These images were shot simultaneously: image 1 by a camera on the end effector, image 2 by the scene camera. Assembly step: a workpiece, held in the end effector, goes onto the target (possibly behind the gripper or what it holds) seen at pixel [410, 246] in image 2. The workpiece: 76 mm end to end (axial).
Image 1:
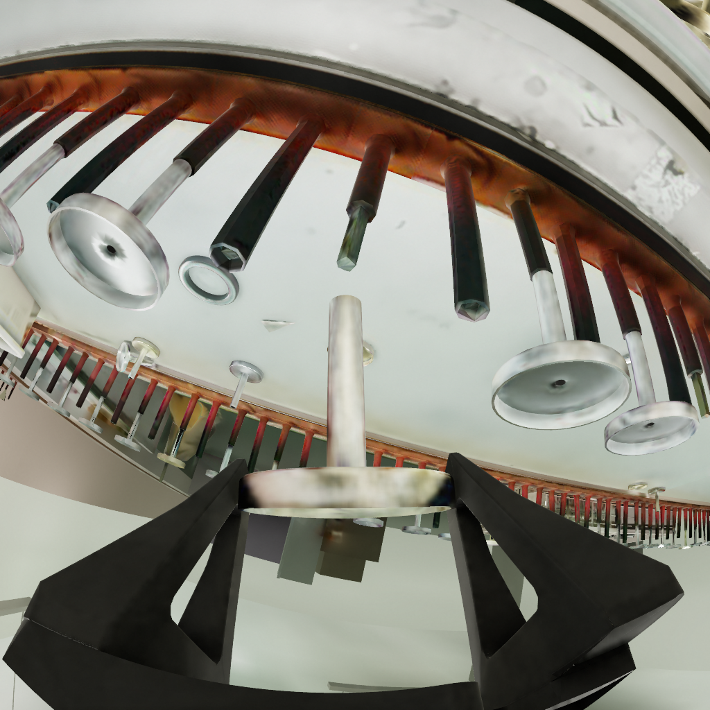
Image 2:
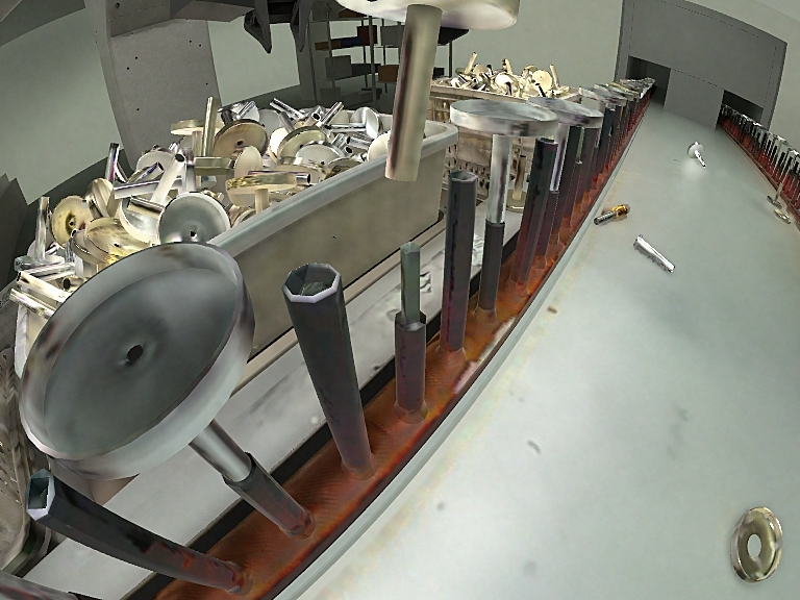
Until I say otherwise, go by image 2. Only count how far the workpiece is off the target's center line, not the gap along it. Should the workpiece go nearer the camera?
Yes

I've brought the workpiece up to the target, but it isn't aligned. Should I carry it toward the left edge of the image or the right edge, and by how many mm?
The right edge, 3 mm

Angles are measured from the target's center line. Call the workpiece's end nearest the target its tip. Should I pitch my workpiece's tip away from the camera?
Yes.

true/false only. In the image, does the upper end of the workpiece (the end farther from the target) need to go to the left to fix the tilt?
true
